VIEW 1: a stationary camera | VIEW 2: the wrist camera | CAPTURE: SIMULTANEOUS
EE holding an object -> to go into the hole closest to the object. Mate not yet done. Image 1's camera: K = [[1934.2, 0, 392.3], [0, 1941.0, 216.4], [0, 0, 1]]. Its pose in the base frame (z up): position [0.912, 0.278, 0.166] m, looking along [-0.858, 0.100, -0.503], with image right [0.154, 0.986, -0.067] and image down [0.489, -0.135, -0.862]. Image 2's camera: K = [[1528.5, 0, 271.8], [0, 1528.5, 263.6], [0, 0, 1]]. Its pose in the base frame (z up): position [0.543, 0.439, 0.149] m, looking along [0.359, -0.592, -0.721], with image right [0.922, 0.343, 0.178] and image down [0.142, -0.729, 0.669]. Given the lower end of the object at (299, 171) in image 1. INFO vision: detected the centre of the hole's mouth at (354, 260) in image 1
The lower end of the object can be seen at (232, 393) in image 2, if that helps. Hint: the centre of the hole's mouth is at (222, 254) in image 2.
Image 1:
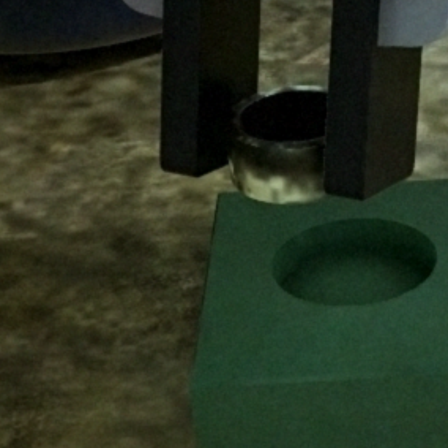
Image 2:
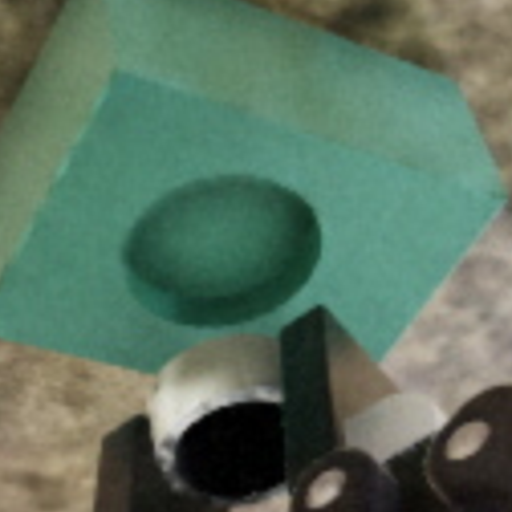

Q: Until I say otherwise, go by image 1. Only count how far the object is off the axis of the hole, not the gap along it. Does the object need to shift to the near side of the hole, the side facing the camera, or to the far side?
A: far
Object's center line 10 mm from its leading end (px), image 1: (294, 120)
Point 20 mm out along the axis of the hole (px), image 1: (345, 162)
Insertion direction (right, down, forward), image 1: [0.07, 0.86, 0.50]
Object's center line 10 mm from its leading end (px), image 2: (243, 446)
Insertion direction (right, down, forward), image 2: [-0.18, -0.67, 0.72]
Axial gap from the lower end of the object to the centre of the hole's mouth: 20.0 mm
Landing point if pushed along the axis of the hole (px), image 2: (211, 295)
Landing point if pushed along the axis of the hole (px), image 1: (309, 270)
